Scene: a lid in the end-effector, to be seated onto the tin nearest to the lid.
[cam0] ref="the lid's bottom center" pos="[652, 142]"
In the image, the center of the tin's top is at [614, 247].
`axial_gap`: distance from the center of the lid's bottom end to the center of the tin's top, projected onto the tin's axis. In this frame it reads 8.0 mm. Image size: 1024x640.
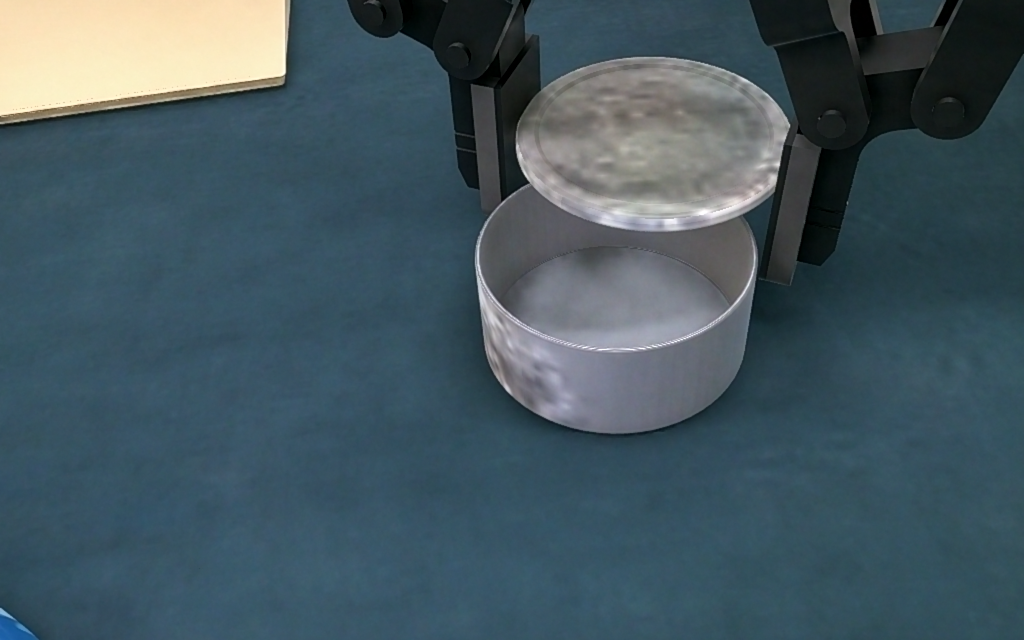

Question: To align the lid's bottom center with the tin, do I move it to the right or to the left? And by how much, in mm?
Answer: 7 mm left

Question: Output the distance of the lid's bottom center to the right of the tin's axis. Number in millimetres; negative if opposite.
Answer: 7

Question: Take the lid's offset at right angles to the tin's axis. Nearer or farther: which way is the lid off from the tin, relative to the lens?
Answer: Farther

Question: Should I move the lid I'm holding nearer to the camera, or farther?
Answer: I should move it nearer.

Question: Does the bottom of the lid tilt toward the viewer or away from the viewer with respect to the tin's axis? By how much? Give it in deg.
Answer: 1° away
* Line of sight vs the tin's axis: 48°
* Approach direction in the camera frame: [0.06, 0.70, 0.71]
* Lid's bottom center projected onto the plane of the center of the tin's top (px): [650, 172]
